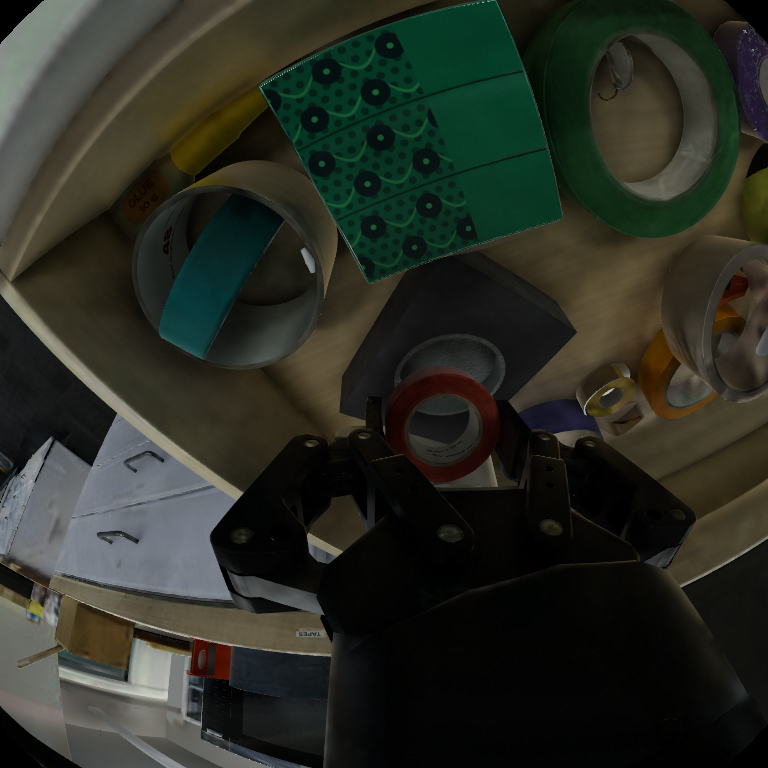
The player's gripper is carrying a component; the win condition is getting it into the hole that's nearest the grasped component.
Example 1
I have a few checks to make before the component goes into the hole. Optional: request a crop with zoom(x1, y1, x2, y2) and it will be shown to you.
zoom(320, 240, 570, 490)
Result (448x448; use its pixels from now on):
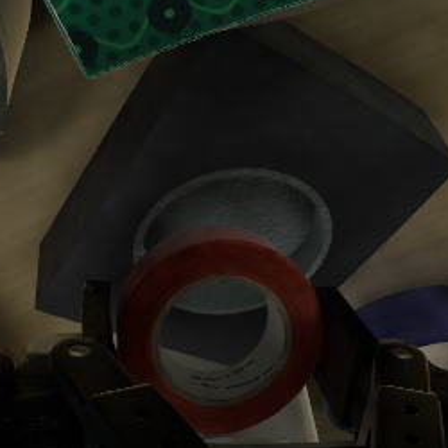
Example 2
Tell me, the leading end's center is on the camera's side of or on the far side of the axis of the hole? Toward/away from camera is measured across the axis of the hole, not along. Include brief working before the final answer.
Leading end at (211, 318), hole at (234, 249)
Gap along the axis ≈ 18.5 mm
Pushed straight in, it lands at (203, 270)
Its miss has a component of 14.6 px away from the camera
Scale that way ≈ 2.33 px/mm
Offset = 14.6 / 2.33 = 6.3 mm
Answer: Far side
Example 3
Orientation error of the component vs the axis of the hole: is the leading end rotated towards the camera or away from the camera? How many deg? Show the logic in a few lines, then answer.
If it were straight, the component would be seen about 52° from end-on
It's seen about 22° from end-on
Its tail end leans 52 - 22 = 30° towards the camera, so its leading end points away from the camera
Answer: Away, 30 degrees
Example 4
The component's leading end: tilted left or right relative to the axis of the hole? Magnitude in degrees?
Left, 6 degrees
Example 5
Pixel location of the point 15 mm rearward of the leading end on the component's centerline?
(220, 338)
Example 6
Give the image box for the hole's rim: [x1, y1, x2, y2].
[141, 175, 324, 309]
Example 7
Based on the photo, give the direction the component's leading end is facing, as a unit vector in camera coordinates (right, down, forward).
[0.00, -0.25, 0.97]
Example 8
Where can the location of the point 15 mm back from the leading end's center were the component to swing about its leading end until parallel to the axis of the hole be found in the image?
(218, 362)
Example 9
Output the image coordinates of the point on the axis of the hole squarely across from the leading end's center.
(244, 297)
